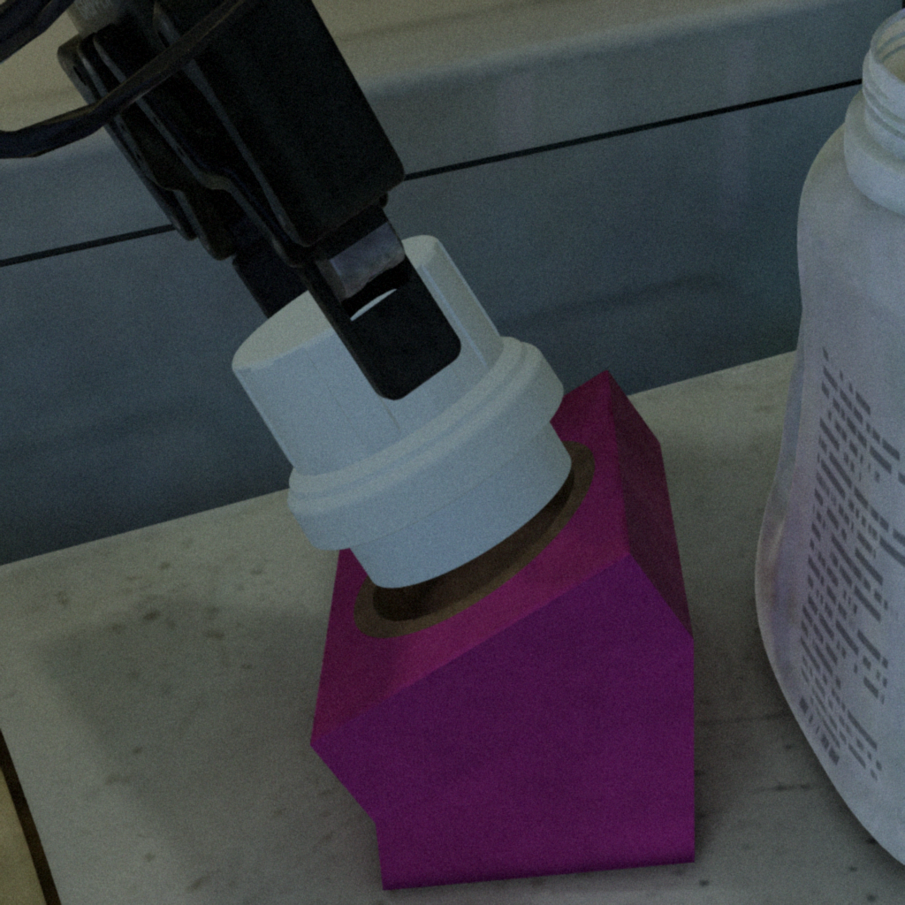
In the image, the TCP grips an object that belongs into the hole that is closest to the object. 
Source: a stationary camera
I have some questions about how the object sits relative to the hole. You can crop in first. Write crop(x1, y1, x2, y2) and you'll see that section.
crop(250, 270, 670, 690)
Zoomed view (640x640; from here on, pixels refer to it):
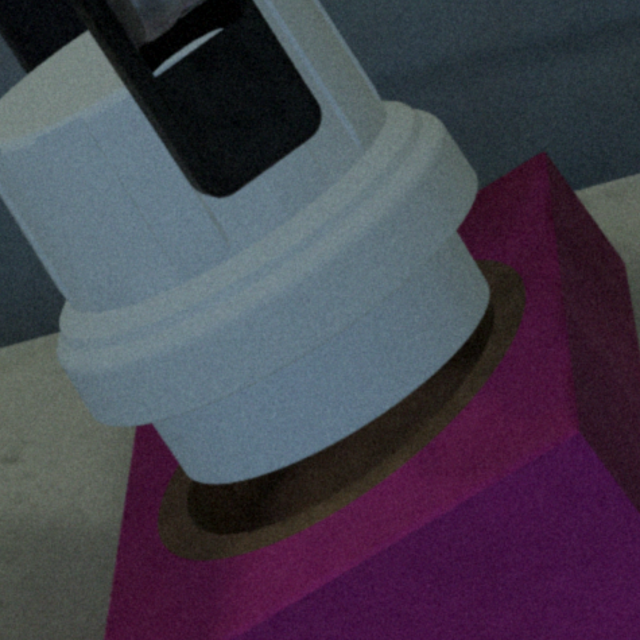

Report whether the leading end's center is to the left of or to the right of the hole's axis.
Right

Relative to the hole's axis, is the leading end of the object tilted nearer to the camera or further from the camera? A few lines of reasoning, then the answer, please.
If it were straight, the object would be seen about 69° from end-on
It's seen about 72° from end-on
Its rear end leans 72 - 69 = 3° further from the camera, so its leading end points nearer to the camera
Answer: Nearer

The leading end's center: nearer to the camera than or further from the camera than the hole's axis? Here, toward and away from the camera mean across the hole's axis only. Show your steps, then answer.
Leading end at (335, 376), hole at (338, 405)
Gap along the axis ≈ 3.6 mm
Pushed straight in, it lands at (348, 393)
Its miss has a component of 3.9 px further from the camera
Scale that way ≈ 2.23 px/mm
Offset = 3.9 / 2.23 = 1.7 mm
Answer: Further

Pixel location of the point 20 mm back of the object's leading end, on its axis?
(272, 276)

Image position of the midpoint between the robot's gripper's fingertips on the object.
(219, 169)

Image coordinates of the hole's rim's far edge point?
(300, 354)

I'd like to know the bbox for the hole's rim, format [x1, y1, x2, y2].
[187, 283, 494, 534]

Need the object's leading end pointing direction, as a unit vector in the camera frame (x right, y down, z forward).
[0.51, 0.81, 0.28]

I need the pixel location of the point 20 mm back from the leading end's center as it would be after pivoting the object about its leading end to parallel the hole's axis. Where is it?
(264, 283)
